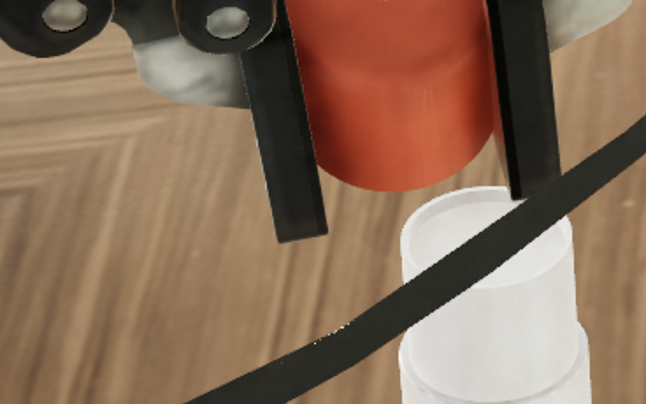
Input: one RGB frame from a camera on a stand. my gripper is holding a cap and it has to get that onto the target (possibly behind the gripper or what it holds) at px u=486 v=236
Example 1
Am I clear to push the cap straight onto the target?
Not yet. Swing the cap's top 24° away from the viewer, pivoting on its leading end. Move the cap 10.7 mm to the right and 7.6 mm away from the viewer. Then slide it straight on.
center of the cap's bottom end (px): (394, 103)
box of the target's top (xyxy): [401, 186, 571, 288]
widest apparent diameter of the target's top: 172 px
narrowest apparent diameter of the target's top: 101 px
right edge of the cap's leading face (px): (498, 95)
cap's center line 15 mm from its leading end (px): (388, 40)
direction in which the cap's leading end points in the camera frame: [0.00, 0.45, 0.89]
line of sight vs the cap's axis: 32°
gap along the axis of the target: 27.8 mm
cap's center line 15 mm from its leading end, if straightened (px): (386, 4)
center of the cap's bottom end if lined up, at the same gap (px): (474, 64)
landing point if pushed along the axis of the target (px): (409, 276)
